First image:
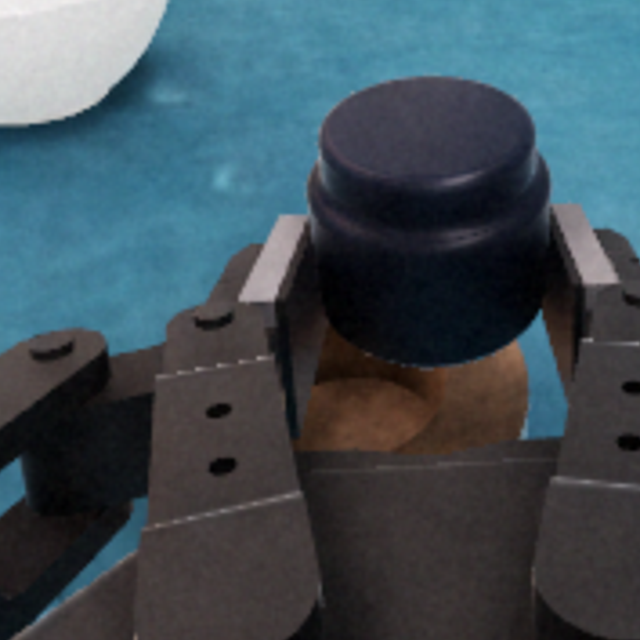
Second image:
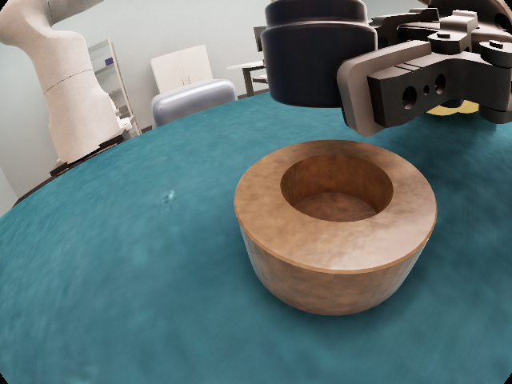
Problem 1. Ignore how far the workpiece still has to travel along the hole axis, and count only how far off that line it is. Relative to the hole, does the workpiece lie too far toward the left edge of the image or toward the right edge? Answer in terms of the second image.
It lies too far toward the left edge.
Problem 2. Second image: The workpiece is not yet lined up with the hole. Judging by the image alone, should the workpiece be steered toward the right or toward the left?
Toward the right
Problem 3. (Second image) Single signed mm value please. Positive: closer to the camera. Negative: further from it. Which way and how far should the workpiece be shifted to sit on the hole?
18
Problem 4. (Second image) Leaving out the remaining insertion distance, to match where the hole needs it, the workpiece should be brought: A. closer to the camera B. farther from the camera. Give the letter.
A
